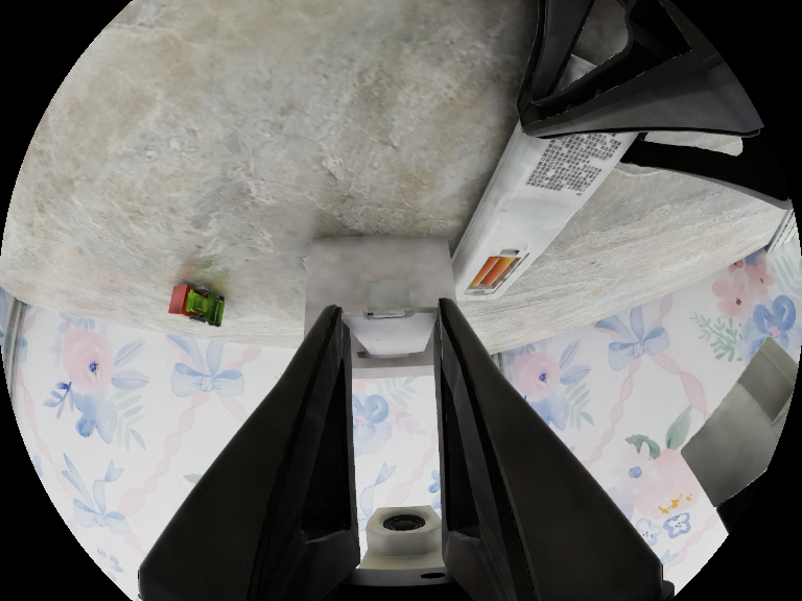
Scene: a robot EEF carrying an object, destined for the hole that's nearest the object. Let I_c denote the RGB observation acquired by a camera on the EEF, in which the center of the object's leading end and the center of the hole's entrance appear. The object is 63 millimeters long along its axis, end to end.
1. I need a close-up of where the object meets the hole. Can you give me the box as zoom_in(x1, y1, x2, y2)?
zoom_in(320, 260, 450, 390)
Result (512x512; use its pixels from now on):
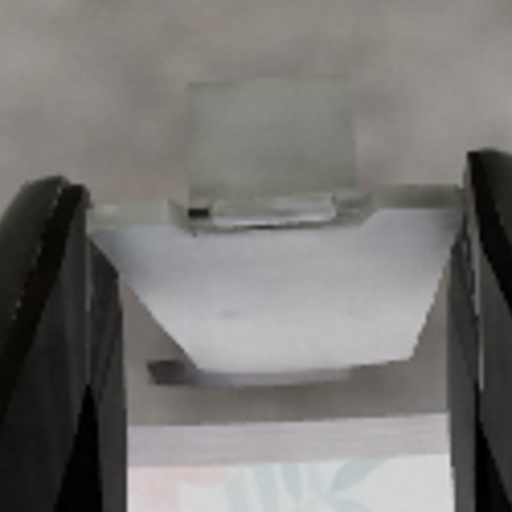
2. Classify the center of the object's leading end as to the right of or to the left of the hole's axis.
right
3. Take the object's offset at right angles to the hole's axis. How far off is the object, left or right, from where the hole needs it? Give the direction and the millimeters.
6.4 mm right
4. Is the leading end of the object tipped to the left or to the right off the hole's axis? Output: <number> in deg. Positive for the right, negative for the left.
6
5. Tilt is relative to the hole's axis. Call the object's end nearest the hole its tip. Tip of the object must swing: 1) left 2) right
1
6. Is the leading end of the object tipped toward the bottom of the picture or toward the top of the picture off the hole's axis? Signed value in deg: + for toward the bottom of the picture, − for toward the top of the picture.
-1
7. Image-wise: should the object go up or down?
Up
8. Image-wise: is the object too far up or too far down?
Too far down
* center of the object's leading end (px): (304, 359)
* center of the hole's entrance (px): (248, 370)
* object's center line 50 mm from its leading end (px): (282, 248)
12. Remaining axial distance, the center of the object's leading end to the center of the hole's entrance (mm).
Hard to tell from nearly end-on: probably 2 to 17 mm. A look from the side would help.
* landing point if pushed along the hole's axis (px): (297, 378)
